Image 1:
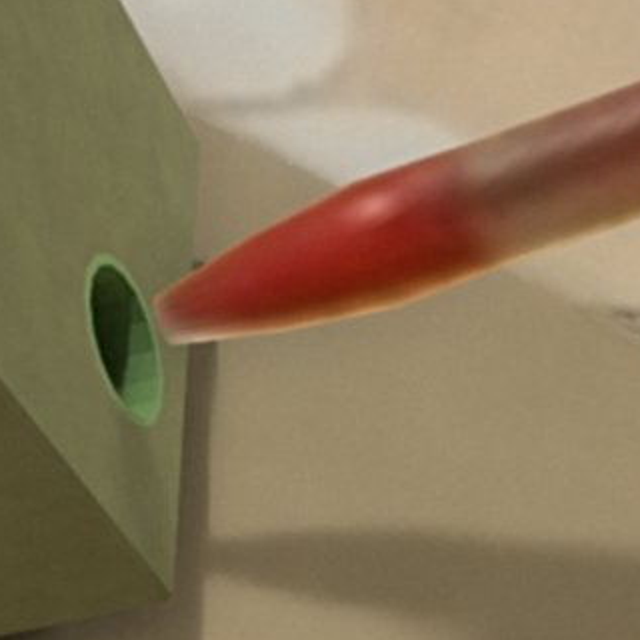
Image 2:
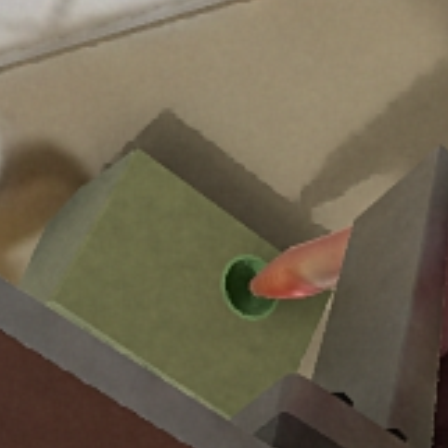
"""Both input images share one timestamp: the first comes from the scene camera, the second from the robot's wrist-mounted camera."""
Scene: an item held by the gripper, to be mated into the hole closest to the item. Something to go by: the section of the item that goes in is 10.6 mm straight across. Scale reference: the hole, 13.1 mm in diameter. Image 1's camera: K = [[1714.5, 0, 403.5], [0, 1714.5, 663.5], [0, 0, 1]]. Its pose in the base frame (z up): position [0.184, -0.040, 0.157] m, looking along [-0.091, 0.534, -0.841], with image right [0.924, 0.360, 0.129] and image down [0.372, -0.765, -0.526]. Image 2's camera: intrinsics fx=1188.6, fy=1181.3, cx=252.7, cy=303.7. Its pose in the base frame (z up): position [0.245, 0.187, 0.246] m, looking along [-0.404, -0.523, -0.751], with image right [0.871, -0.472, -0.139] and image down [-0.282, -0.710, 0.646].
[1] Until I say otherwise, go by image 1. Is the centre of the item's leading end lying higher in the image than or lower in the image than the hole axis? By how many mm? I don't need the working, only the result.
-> 0.8 mm higher

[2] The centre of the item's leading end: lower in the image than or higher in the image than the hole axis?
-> higher

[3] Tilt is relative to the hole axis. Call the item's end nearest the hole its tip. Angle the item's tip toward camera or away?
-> toward

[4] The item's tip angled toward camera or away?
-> away

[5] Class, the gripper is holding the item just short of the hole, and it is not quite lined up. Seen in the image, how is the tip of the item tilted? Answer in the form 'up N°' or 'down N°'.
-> down 5°

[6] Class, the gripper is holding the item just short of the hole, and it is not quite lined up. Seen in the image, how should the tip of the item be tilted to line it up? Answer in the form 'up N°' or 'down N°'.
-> up 5°
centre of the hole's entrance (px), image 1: [125, 340]
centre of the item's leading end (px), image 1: [165, 320]
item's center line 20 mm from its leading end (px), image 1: [380, 243]
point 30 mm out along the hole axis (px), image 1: [459, 257]
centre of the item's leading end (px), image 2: [258, 286]
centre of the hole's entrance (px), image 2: [250, 287]
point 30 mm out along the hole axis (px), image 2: [325, 255]
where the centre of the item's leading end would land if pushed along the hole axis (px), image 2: [248, 290]
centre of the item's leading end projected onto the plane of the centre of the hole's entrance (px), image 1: [120, 331]

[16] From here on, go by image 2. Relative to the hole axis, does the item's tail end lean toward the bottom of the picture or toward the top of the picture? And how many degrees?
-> 1 degree down
